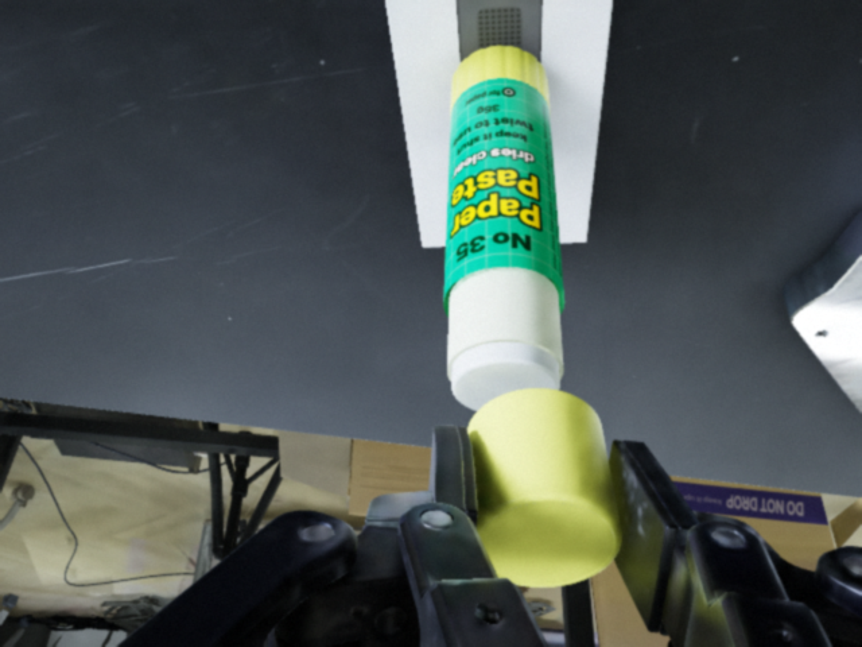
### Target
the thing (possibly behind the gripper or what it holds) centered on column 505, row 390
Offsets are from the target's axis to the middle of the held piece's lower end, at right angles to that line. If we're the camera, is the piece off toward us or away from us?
away from us
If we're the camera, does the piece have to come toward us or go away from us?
toward us
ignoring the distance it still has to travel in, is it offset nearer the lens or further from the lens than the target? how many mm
further from the lens, 3.5 mm
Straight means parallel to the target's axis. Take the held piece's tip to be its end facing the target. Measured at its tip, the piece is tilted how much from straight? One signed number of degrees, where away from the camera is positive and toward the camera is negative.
+16°
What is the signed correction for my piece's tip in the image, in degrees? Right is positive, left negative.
2°
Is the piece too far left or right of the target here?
right
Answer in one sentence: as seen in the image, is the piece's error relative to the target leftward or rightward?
Its error is rightward.
